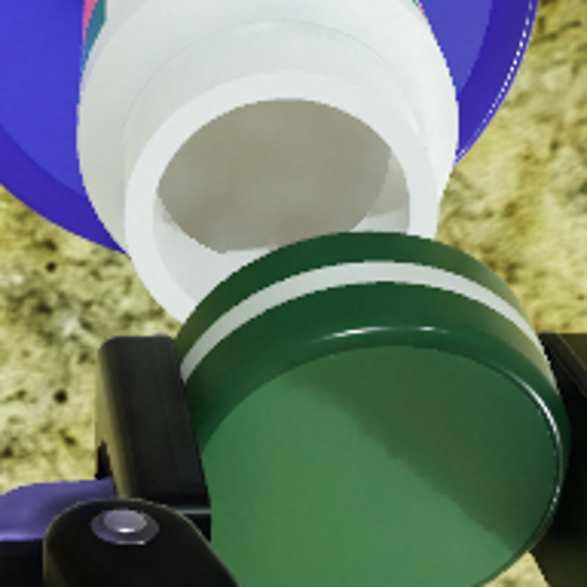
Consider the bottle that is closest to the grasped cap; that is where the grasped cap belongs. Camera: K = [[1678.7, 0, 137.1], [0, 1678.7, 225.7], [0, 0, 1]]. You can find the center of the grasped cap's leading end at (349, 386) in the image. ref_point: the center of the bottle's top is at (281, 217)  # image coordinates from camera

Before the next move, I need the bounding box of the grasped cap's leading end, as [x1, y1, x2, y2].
[162, 231, 538, 524]
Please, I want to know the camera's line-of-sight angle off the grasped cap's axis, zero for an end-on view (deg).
41
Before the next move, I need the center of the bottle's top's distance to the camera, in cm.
20.2 cm
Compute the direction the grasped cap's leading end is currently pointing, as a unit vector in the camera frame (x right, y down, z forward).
[-0.04, -0.56, 0.83]
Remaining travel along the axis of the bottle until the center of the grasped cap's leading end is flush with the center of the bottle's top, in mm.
36.1 mm
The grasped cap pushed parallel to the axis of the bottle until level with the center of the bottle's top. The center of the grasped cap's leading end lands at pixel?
(314, 222)
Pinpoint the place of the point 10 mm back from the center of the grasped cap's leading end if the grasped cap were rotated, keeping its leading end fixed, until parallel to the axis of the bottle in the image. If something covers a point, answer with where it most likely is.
(362, 443)
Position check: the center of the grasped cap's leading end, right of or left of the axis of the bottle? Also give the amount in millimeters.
3.7 mm right
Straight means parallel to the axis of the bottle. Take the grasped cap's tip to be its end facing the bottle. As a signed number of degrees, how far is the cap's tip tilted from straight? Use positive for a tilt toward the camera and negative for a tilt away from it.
+7°
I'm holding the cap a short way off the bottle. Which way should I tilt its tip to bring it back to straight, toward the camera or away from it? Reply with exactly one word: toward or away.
away
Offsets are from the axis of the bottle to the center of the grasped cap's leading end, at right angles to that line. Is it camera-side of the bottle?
No.
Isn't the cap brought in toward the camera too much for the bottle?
No
